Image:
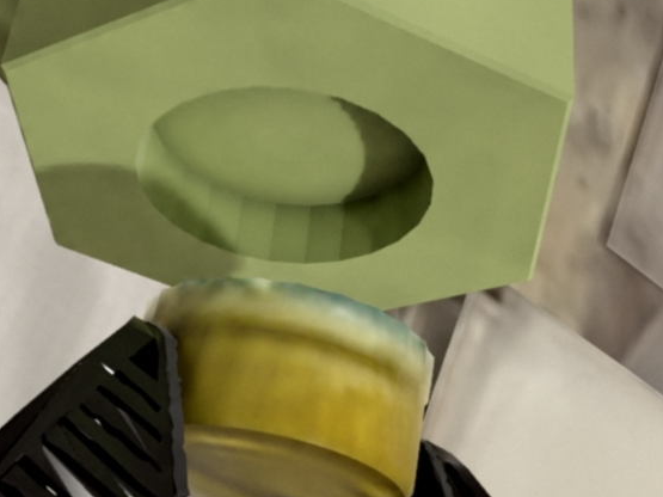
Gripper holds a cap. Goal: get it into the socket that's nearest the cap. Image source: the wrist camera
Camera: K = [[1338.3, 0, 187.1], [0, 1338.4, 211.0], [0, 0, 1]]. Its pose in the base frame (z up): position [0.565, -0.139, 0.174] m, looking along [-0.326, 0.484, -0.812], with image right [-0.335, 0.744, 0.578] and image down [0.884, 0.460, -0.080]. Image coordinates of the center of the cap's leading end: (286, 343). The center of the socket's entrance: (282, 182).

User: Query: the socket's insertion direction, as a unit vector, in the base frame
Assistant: [-0.95, 0.00, -0.30]
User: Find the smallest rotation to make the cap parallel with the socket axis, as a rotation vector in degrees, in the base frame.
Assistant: [1, -7, -2]
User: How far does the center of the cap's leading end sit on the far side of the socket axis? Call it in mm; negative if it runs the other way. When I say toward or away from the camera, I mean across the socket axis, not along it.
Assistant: -3.9
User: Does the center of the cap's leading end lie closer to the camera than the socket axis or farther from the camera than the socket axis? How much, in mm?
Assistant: closer, 3.9 mm
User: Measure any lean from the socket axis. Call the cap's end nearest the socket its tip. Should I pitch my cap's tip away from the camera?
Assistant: Yes.
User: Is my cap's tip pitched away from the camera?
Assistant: No.
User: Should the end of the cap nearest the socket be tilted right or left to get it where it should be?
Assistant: left
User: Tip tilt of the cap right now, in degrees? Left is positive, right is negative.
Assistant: -3.4°
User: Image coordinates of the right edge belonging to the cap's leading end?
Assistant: (432, 371)
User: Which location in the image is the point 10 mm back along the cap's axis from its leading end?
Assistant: (267, 441)
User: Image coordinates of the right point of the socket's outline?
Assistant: (432, 201)
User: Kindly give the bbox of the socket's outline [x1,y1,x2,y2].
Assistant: [134, 85, 433, 263]
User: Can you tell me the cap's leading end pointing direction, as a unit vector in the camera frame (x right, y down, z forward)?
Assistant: [0.20, -0.87, 0.45]
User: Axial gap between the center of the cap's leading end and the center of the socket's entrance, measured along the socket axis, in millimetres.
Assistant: 21.6 mm
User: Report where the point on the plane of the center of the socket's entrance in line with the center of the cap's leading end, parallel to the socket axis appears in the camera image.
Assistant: (307, 164)
